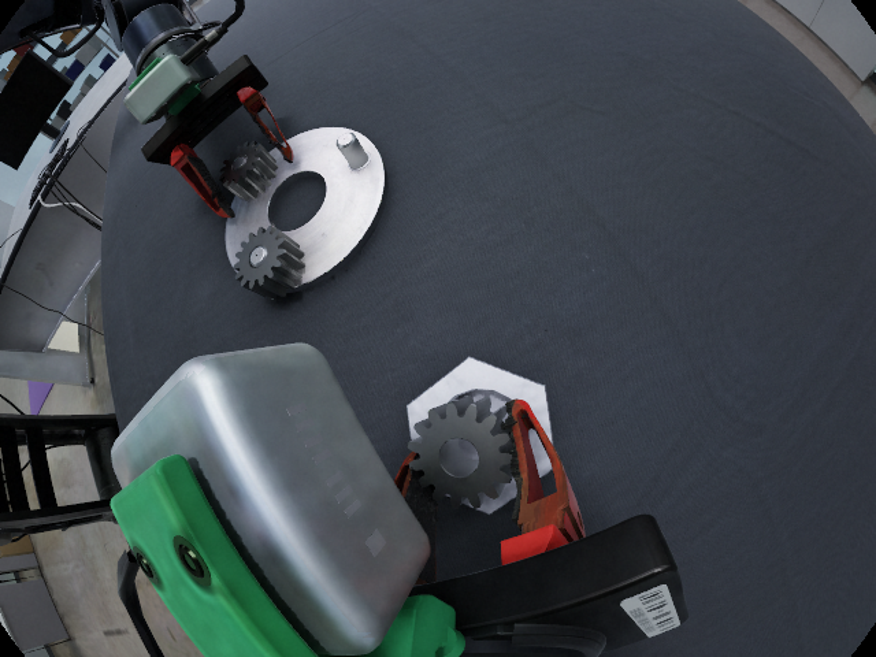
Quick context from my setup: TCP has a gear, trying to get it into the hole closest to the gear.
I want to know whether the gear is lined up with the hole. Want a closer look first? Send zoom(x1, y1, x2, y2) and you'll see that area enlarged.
zoom(380, 380, 550, 550)
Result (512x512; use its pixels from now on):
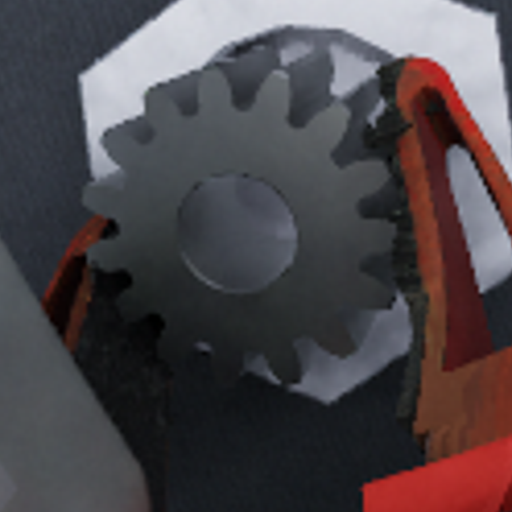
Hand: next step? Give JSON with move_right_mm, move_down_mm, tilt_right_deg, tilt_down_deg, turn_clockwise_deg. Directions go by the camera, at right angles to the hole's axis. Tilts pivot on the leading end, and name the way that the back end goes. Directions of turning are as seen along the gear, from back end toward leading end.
{"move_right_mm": 1.6, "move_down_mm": -2.0, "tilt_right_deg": 9, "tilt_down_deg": -7, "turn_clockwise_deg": 0}
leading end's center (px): [286, 188]
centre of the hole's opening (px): [300, 171]
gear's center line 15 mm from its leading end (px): [258, 213]
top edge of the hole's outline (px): [299, 24]
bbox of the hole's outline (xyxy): [156, 26, 448, 314]
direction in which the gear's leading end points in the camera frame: [0.34, 0.07, 0.94]
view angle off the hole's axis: 7°
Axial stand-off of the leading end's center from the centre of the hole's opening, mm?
Unclear when looking along the axis: roughly 0 to 8 mm. A side view would help.
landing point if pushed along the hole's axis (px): [289, 184]
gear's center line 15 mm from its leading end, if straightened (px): [276, 201]
